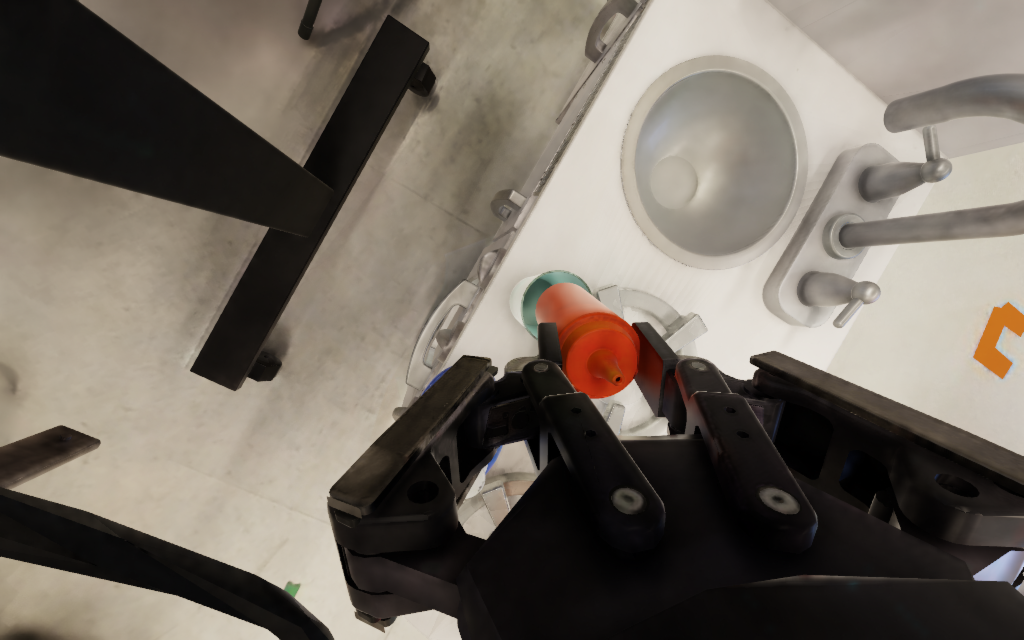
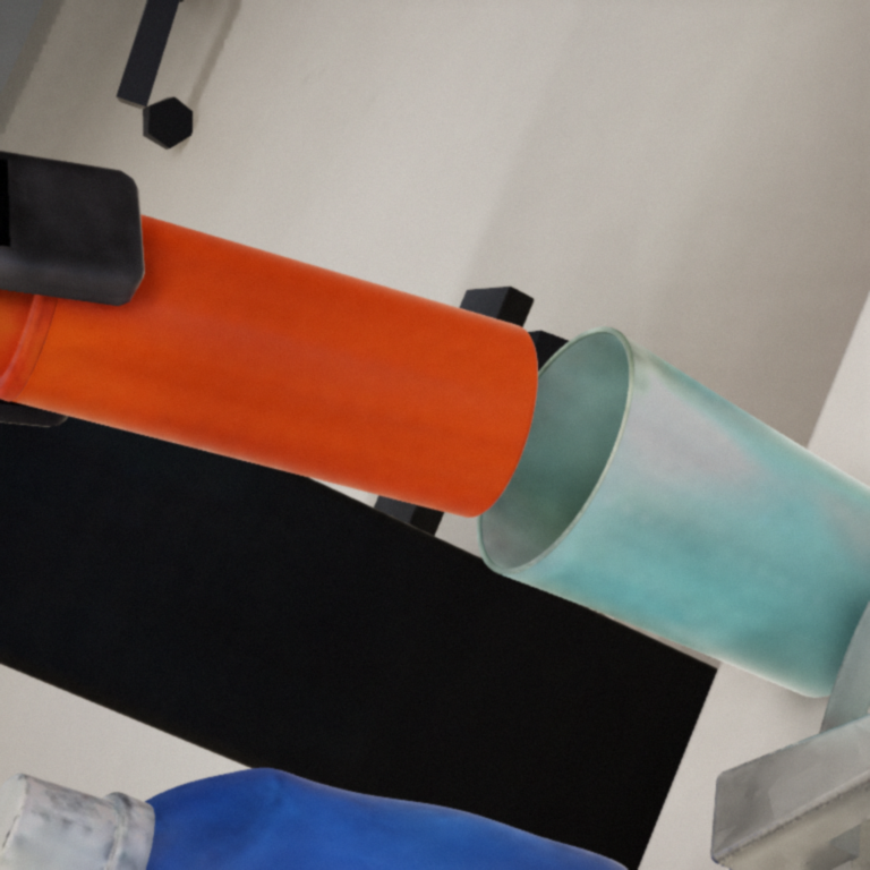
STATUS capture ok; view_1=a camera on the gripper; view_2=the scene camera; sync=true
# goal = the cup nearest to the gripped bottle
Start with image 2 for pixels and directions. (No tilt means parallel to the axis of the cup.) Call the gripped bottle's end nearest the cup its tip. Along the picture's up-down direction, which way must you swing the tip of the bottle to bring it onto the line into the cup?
Downward
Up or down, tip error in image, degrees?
Up 10°
